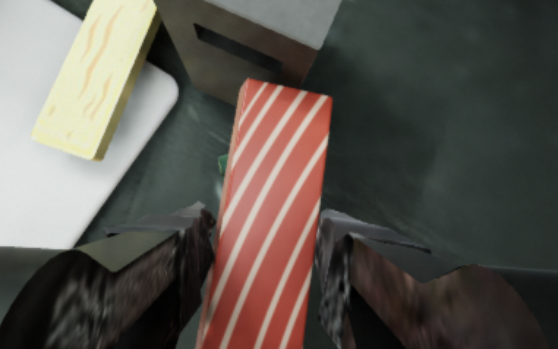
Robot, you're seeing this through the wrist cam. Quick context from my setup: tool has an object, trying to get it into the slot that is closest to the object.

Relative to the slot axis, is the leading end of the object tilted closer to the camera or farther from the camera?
farther
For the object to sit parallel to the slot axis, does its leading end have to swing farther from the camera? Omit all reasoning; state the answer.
no
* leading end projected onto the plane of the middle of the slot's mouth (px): (290, 80)
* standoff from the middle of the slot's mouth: 3.5 mm
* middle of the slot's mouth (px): (238, 50)
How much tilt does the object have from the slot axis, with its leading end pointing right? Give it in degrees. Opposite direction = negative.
-15
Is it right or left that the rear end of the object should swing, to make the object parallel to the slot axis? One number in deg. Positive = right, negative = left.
-15
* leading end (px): (286, 91)
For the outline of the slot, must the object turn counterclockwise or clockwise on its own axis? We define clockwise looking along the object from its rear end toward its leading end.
counterclockwise
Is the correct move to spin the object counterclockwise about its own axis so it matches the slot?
yes
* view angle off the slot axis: 72°
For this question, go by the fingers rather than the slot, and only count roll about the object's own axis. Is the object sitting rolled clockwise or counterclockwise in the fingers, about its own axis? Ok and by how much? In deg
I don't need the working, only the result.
clockwise, 12°
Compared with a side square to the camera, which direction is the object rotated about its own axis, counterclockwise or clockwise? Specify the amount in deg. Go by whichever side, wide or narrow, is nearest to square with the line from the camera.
clockwise, 14°
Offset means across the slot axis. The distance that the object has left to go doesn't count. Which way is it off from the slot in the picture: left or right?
Right
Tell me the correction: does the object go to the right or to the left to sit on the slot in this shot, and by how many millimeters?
To the left, 16.7 millimeters
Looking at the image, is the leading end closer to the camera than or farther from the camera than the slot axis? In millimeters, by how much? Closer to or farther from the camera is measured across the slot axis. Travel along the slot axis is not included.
farther, 4.7 mm
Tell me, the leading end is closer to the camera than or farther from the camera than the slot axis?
farther
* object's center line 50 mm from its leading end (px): (257, 277)
